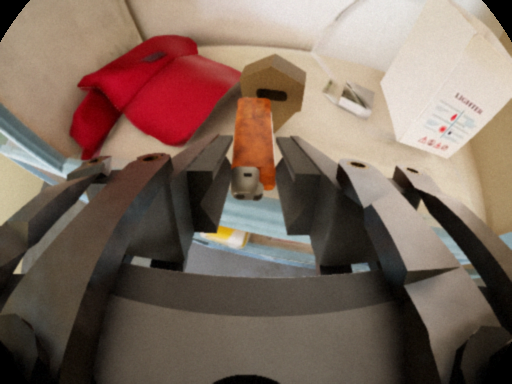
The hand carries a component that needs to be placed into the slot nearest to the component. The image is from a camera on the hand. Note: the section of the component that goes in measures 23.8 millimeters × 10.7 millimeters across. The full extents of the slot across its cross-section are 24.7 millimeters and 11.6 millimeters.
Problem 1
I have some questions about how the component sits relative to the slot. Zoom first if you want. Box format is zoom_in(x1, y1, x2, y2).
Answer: zoom_in(140, 10, 340, 210)
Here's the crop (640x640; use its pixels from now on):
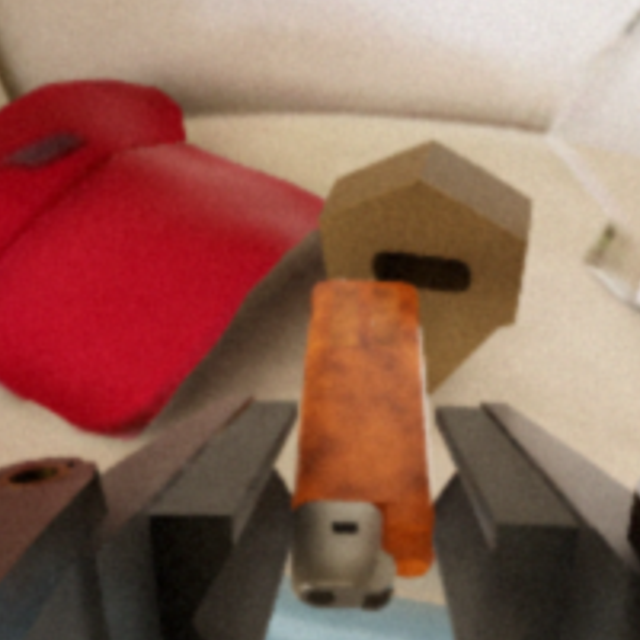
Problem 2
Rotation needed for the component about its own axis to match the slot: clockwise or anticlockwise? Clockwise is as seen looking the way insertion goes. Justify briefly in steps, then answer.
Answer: Across its leading end, its midline runs from (312, 296) to (416, 299)
Matched to the slot, that would run from (313, 299) to (417, 295)
So it's rolled about 5° clockwise
=> anticlockwise
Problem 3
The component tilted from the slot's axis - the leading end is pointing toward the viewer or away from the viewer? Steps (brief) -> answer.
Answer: If it were straight, the component would be seen about 46° from end-on
It's seen about 36° from end-on
Its back end leans 46 - 36 = 10° toward the viewer, so its leading end points away from the viewer
=> away
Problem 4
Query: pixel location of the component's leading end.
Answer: (365, 297)
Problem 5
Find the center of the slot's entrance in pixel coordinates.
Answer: (421, 272)
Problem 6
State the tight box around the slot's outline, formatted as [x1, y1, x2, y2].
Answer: [371, 251, 471, 292]
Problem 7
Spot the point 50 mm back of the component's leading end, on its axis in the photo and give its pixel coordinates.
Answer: (363, 463)
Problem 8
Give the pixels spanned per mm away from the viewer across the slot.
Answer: 2.9
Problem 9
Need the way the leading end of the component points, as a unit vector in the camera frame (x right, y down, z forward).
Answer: [0.00, -0.88, 0.48]
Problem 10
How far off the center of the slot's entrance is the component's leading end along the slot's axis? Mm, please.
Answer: 15.8 mm
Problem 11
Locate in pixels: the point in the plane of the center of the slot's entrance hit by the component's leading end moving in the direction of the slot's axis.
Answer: (379, 254)
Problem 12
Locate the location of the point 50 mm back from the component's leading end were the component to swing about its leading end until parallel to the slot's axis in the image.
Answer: (307, 480)
